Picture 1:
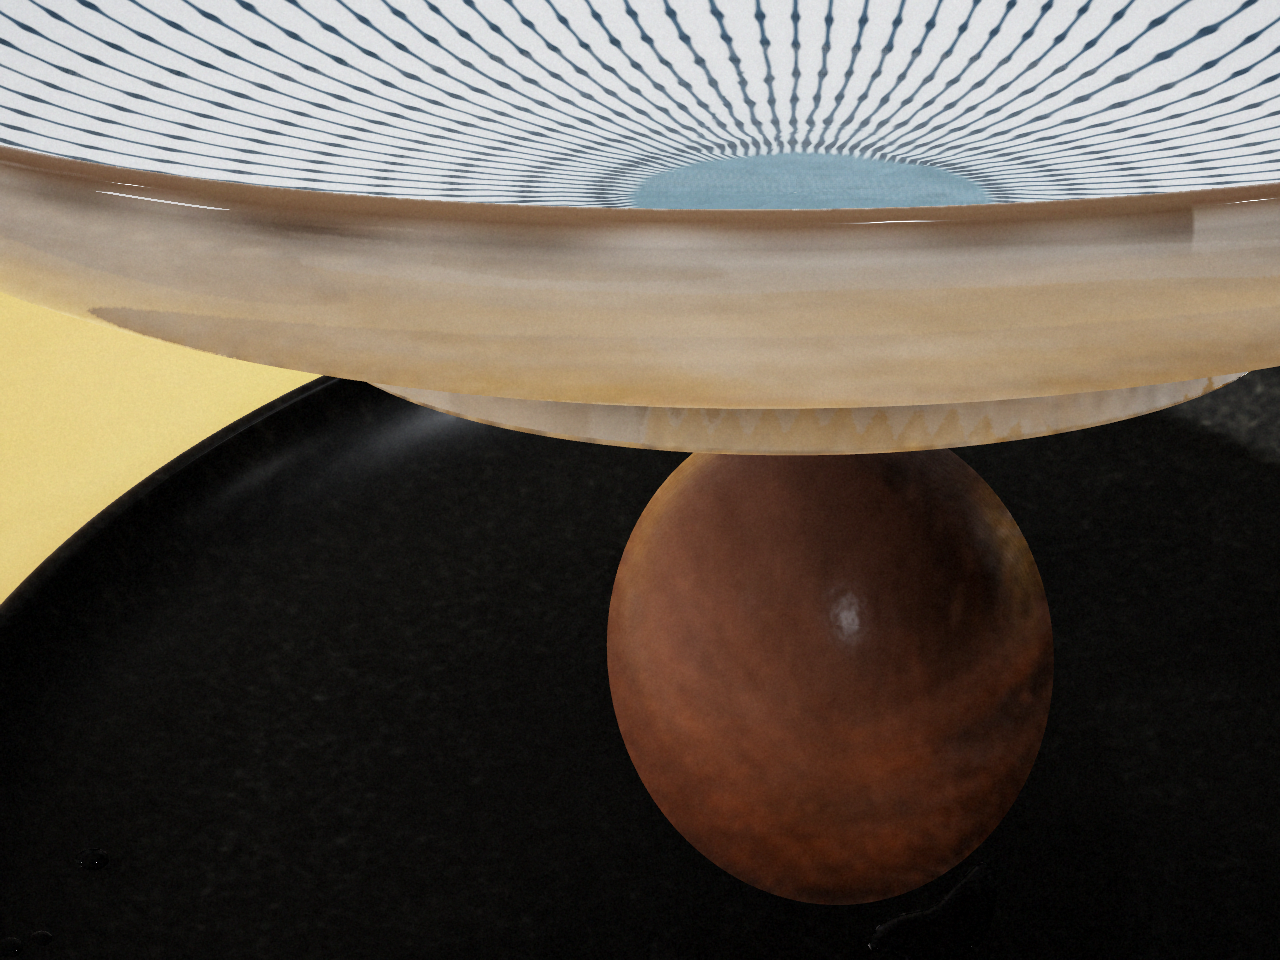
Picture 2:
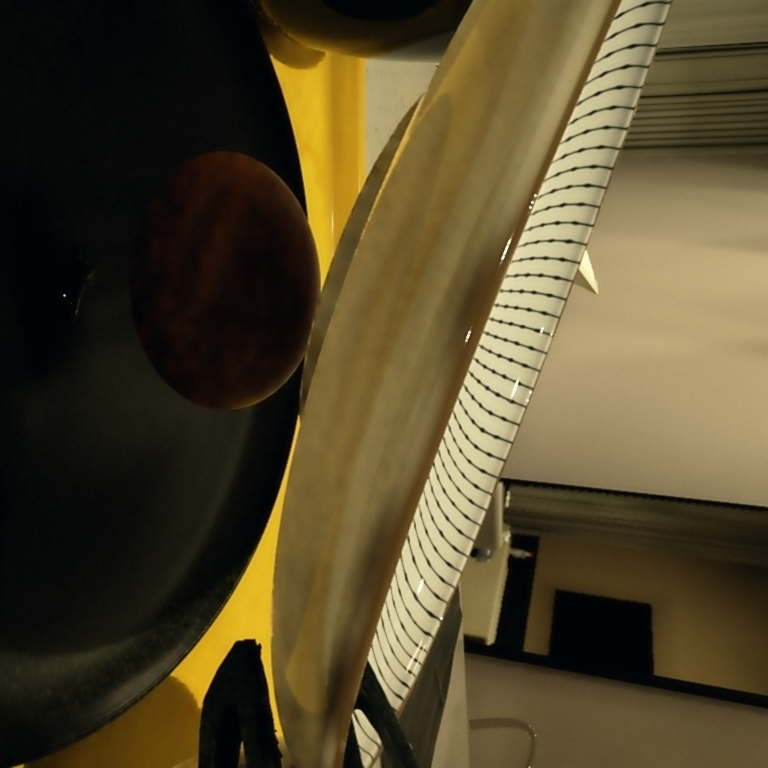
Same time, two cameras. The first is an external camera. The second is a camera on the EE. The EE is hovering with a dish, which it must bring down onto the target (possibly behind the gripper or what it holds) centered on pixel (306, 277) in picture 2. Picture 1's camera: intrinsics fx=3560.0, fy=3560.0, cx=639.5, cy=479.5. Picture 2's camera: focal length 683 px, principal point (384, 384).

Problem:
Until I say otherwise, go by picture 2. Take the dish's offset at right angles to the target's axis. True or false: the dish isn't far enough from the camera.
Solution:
False
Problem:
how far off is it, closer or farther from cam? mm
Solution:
farther, 1.8 mm
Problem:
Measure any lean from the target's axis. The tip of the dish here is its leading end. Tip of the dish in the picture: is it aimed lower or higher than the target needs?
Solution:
higher
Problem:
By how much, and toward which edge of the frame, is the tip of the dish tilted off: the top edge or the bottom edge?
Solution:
16.7° toward the top edge
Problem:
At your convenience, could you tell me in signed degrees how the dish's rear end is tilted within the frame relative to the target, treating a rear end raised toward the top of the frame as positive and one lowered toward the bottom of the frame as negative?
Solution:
-16.7°
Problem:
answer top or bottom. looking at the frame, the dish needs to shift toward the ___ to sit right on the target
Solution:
top
